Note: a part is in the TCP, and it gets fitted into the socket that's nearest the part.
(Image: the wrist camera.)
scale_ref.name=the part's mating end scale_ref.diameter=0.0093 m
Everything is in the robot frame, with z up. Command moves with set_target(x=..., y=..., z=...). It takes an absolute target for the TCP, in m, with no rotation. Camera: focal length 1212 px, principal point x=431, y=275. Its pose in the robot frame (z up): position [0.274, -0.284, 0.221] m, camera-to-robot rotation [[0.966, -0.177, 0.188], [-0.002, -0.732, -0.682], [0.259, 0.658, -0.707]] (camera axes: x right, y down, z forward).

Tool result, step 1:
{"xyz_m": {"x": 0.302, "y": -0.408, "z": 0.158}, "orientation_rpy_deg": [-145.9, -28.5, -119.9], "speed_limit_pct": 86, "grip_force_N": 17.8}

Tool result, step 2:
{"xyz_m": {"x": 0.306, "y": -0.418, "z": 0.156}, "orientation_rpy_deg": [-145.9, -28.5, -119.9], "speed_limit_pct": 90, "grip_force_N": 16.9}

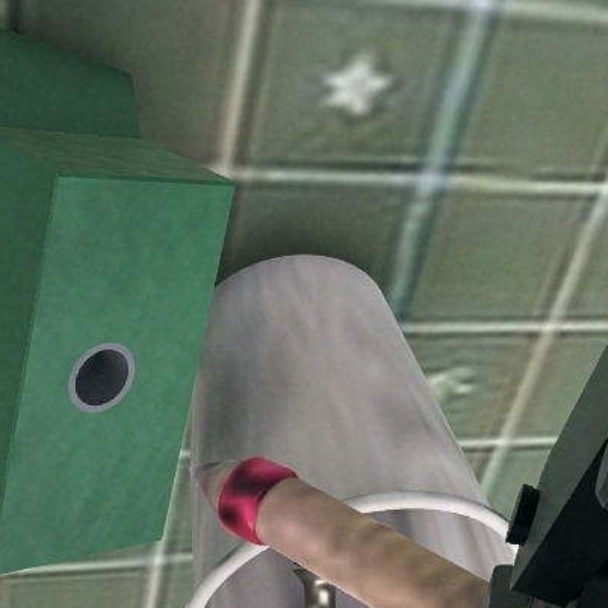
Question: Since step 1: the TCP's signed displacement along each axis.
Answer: {"x": 0.004, "y": -0.010, "z": -0.002}
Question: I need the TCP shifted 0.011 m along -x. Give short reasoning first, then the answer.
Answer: Now at {"x": 0.306, "y": -0.418, "z": 0.156}
Move by {"x": -0.011, "y": 0.000, "z": 0.000}
x: 0.306 - 0.011 = 0.295
y: -0.418 + 0.000 = -0.418
z: 0.156 + 0.000 = 0.156
Answer: set_target(x=0.295, y=-0.418, z=0.156)
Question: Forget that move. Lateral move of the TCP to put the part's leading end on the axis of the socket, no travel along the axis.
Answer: set_target(x=0.308, y=-0.416, z=0.154)
